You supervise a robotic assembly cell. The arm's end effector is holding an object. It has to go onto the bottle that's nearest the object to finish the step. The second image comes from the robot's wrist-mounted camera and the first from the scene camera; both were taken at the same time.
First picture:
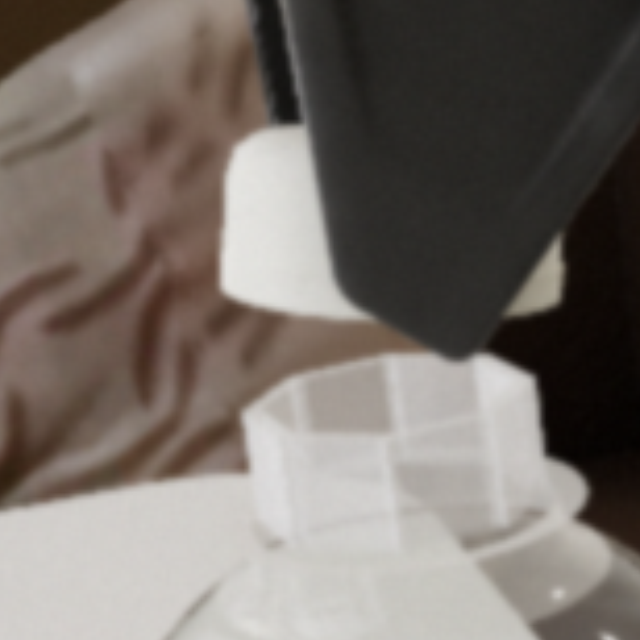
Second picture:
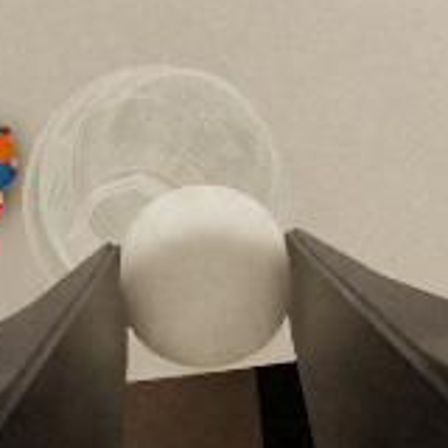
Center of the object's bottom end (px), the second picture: [203, 265]
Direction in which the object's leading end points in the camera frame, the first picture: [-0.01, 0.98, 0.18]
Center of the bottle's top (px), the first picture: [386, 395]
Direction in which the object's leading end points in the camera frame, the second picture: [-0.01, -0.35, 0.94]
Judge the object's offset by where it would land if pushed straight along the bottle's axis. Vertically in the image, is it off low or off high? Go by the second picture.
Low
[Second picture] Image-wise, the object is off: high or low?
Low
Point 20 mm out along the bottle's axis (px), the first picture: [353, 152]
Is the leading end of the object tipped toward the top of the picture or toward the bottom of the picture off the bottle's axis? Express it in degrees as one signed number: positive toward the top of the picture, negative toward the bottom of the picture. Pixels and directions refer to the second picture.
9
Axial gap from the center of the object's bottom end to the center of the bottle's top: 5.2 mm
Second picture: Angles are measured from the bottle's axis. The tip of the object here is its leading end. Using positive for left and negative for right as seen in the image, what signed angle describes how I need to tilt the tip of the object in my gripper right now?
-4°
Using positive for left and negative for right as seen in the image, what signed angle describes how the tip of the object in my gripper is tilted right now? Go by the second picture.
4°
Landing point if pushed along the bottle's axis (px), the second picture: [204, 257]
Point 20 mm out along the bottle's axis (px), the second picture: [114, 276]
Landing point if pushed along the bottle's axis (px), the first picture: [397, 348]
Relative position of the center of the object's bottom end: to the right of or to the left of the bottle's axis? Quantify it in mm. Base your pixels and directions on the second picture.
13.1 mm right
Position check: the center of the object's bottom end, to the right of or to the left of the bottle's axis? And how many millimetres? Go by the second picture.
13.1 mm right
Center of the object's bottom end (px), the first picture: [389, 289]
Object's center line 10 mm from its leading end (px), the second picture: [206, 291]
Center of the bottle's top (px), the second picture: [130, 245]
